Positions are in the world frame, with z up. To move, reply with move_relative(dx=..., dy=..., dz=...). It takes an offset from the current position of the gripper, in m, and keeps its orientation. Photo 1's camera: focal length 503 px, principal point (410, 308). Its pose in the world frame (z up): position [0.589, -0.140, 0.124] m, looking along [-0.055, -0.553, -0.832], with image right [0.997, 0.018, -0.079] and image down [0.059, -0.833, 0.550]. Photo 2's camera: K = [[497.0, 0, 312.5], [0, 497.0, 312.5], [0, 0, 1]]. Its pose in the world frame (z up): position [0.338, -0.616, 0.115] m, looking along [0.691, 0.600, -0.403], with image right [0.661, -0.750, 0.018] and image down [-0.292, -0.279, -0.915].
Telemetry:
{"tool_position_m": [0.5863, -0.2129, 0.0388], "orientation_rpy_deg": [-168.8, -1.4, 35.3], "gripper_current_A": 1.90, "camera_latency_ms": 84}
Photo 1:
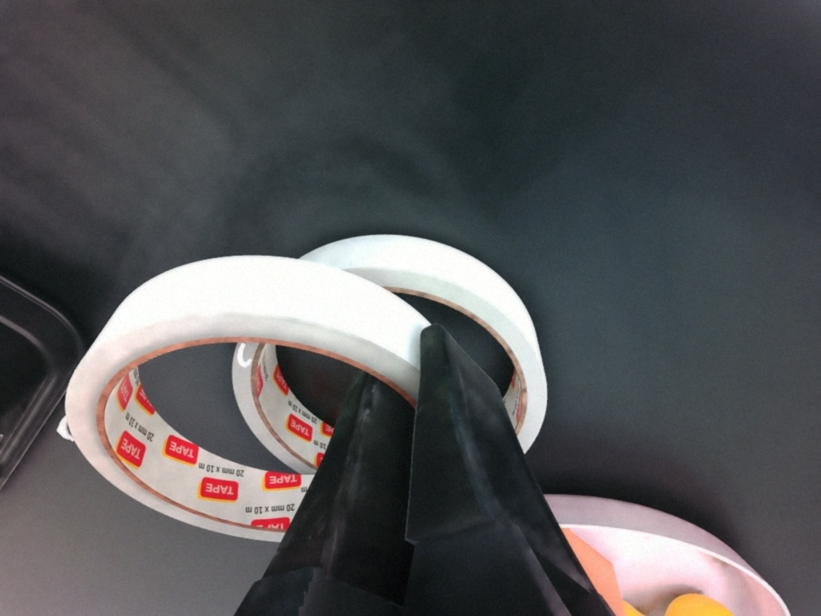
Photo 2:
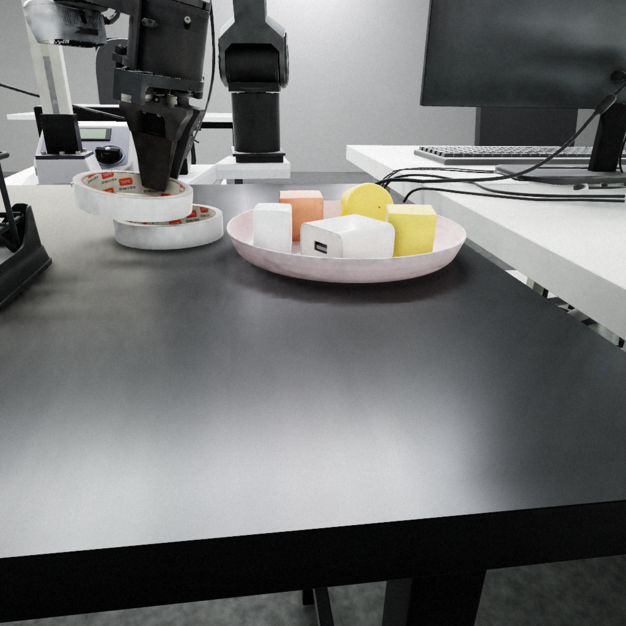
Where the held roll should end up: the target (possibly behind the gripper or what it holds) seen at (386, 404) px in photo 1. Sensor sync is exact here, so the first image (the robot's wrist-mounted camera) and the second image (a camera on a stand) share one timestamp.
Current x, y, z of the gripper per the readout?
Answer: [0.5863, -0.2129, 0.0388]
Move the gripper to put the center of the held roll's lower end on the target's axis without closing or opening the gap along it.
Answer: move_relative(dx=0.0251, dy=-0.0094, dz=0.0000)
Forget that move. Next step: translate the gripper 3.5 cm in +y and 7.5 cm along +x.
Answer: move_relative(dx=0.0750, dy=0.0350, dz=0.0000)
